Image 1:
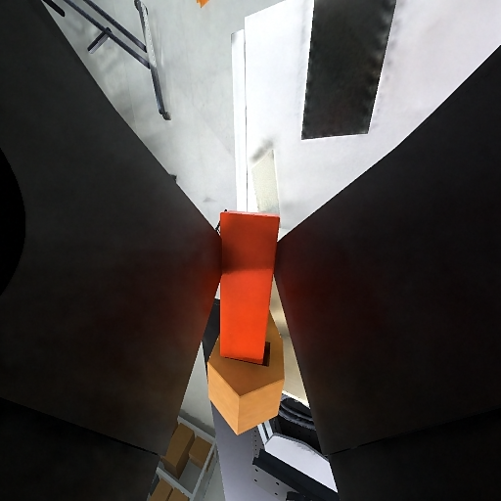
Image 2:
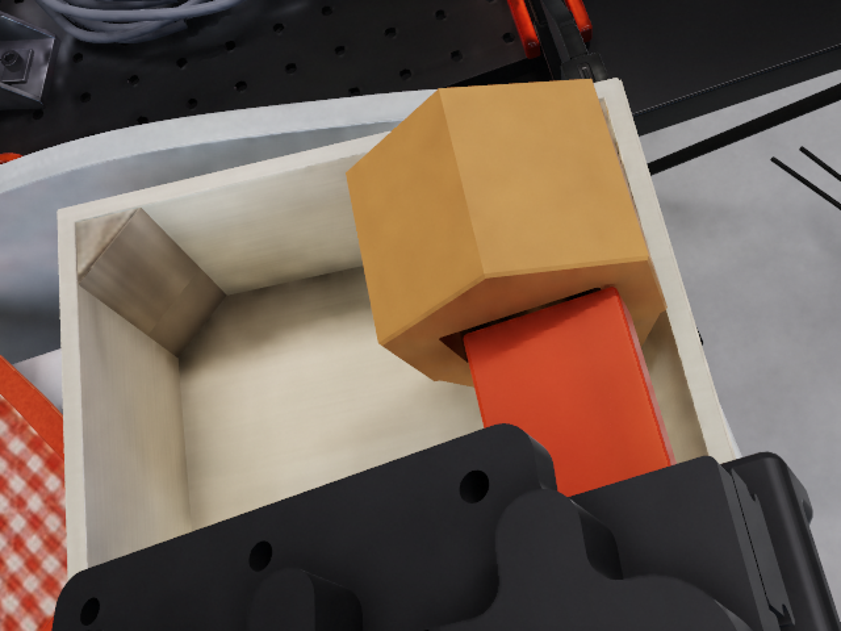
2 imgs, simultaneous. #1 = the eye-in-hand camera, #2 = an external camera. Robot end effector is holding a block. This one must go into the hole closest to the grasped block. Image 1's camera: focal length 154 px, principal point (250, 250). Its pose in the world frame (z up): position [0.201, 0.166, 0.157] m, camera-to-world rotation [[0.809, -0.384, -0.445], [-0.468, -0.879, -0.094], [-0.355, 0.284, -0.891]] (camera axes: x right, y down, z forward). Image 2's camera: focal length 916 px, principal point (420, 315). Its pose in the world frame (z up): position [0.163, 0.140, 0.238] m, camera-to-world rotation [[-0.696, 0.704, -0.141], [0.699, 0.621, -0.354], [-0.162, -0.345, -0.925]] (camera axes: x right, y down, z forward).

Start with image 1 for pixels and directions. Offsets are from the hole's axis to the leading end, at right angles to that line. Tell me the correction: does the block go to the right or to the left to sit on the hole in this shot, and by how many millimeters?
To the right, 3.7 millimeters

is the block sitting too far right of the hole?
no

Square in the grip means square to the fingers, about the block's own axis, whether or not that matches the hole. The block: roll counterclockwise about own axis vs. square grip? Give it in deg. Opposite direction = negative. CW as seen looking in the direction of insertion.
-10

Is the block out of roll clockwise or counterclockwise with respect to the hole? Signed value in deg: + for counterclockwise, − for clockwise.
0
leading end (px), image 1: (243, 349)
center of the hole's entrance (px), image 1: (248, 349)
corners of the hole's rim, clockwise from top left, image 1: (231, 334), (270, 342), (269, 367), (223, 357)
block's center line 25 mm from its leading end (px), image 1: (245, 319)
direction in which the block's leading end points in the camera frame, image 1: [-0.06, 0.95, 0.32]
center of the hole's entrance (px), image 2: (528, 327)
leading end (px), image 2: (547, 322)
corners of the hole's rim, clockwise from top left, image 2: (437, 338), (599, 286), (616, 317), (467, 363)
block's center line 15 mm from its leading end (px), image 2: (568, 402)
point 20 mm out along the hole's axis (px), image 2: (556, 434)
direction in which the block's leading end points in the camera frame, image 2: [-0.20, -0.91, 0.36]
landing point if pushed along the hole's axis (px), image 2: (546, 319)
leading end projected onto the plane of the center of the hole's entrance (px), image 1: (243, 349)
